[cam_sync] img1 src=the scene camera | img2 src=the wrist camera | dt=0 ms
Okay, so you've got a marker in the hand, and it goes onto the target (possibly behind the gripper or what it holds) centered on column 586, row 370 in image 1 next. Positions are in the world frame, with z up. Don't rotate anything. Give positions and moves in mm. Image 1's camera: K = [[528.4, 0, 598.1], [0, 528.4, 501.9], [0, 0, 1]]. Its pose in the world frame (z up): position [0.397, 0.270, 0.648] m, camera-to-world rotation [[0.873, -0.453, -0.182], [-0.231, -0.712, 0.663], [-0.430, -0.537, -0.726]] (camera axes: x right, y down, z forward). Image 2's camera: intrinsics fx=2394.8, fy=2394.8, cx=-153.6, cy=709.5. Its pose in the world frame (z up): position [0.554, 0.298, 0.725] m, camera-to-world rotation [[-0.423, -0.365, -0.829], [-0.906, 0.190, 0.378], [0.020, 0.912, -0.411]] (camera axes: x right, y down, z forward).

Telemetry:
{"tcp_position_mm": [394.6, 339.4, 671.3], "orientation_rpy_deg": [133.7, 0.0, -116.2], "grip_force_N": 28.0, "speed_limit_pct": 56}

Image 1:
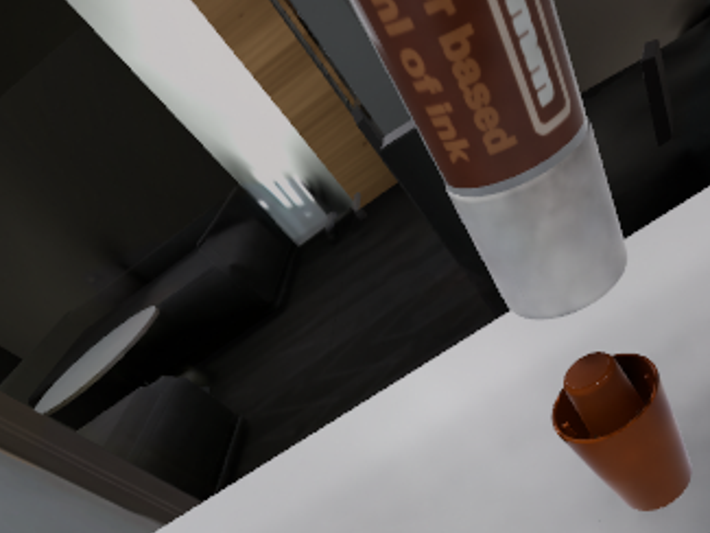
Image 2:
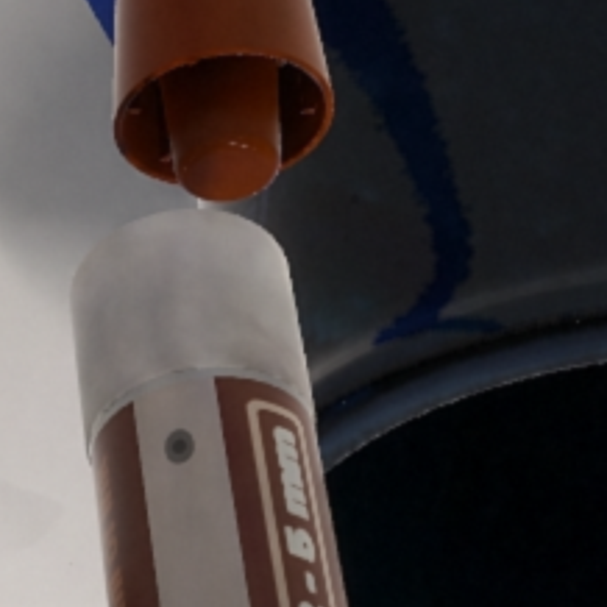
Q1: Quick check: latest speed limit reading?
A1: 56%

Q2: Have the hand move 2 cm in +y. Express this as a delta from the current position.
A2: [0.0, 20.0, 0.0]

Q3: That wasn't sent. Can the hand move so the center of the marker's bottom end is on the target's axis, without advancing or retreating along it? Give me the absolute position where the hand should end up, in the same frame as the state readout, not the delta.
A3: [390.8, 335.2, 671.3]
